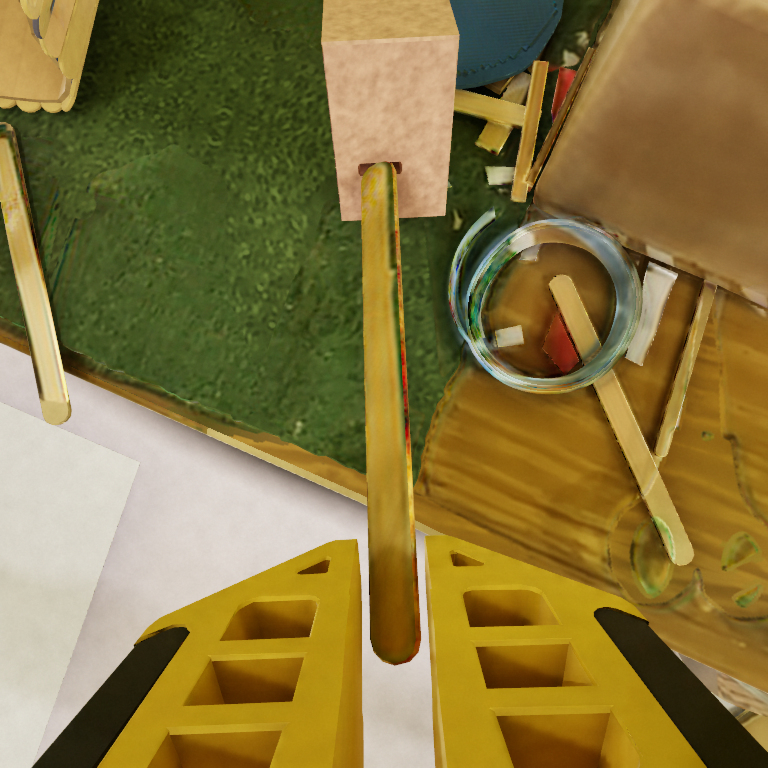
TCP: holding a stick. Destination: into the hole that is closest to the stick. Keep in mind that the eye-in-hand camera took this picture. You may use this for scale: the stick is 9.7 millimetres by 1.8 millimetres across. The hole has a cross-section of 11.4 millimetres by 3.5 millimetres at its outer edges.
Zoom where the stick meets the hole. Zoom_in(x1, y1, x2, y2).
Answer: zoom_in(310, 90, 480, 260)
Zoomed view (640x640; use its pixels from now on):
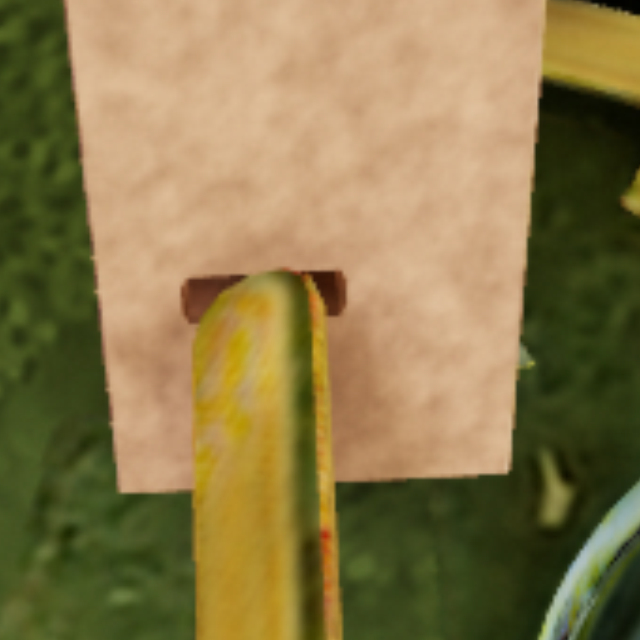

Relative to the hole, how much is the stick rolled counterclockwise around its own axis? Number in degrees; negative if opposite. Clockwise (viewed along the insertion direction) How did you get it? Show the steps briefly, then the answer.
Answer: Across its leading end, its midline runs from (210, 299) to (301, 259)
Matched to the hole, that would run from (203, 281) to (307, 277)
So it's rolled about 27° counterclockwise
=> 27

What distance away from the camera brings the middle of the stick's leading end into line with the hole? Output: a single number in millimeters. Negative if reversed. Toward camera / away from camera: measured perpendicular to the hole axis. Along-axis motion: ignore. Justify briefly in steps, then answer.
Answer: Leading end at (255, 279), hole at (264, 296)
Gap along the axis ≈ 0.3 mm
Pushed straight in, it lands at (255, 276)
Its miss has a component of 20.5 px towards the camera
Scale that way ≈ 13.34 px/mm
Offset = 20.5 / 13.34 = 1.5 mm
=> 1.5

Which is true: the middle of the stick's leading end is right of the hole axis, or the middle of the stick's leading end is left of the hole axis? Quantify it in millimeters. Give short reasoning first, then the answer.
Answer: Leading end at (255, 279), hole at (264, 296)
Gap along the axis ≈ 0.3 mm
Pushed straight in, it lands at (255, 276)
Its miss has a component of 7.4 px left
Scale that way ≈ 14.57 px/mm
Offset = 7.4 / 14.57 = 0.5 mm
=> 0.5 mm left

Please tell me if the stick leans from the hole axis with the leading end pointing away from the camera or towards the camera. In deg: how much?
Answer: 13° towards

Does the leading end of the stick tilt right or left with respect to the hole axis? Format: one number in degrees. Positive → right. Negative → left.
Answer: 1

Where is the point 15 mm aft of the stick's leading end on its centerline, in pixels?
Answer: (261, 456)

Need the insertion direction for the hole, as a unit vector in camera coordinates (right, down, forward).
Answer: [-0.04, -0.82, 0.58]

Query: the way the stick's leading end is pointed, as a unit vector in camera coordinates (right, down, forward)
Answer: [-0.03, -0.93, 0.38]

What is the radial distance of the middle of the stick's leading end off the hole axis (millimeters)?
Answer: 1.6
